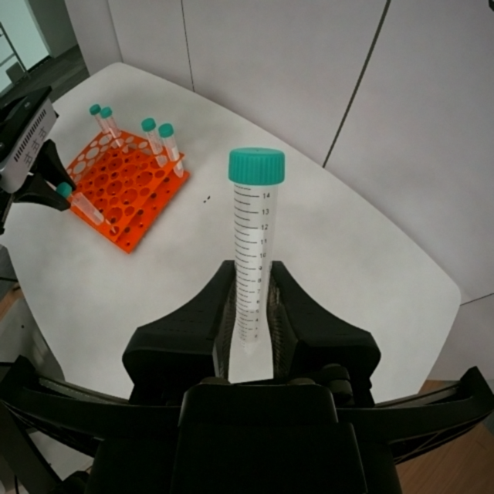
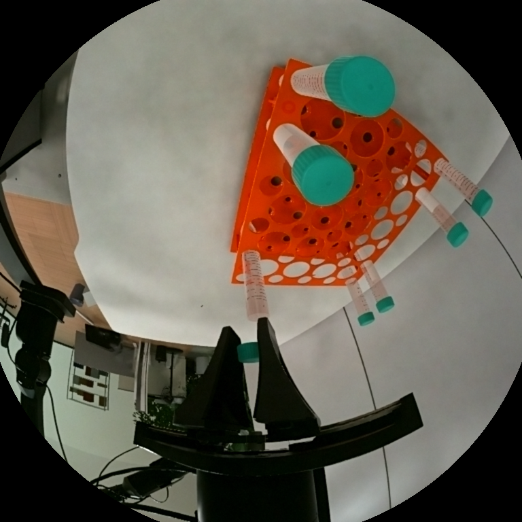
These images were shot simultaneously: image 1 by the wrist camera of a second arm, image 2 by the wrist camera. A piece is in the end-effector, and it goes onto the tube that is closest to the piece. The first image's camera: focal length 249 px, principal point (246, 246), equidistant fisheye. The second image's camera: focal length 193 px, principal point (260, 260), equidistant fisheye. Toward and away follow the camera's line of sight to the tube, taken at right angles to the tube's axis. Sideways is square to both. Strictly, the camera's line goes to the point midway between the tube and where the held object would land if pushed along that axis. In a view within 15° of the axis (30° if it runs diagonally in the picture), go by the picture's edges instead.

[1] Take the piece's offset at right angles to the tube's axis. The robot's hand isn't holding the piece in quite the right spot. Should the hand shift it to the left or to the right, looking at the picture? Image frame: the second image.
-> It should shift it to the right.
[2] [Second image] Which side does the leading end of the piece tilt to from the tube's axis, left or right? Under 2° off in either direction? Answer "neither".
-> neither
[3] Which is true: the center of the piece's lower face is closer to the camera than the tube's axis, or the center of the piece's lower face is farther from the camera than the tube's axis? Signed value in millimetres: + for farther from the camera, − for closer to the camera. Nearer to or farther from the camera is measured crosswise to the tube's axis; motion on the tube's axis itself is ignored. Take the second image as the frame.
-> -0.7
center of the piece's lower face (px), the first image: (65, 193)
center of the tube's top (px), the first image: (77, 197)
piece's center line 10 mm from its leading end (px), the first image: (61, 188)
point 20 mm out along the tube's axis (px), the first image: (69, 189)
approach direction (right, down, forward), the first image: [0.00, 0.36, 0.93]
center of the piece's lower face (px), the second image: (252, 346)
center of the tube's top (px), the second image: (258, 317)
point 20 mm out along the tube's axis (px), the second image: (261, 343)
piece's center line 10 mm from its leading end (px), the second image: (253, 359)
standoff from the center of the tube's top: 21.4 mm
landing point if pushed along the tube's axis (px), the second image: (249, 318)
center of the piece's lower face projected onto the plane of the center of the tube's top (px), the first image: (74, 202)
